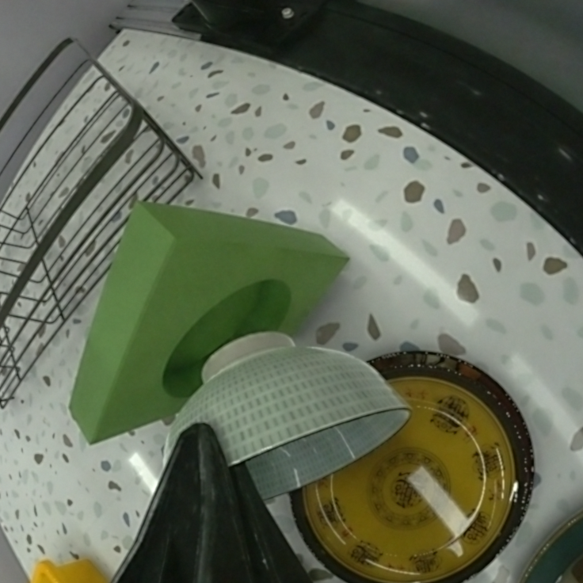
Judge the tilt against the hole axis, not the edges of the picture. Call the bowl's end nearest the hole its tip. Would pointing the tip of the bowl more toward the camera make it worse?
No
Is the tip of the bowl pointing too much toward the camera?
No
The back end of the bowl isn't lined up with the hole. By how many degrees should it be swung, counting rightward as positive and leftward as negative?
+17°
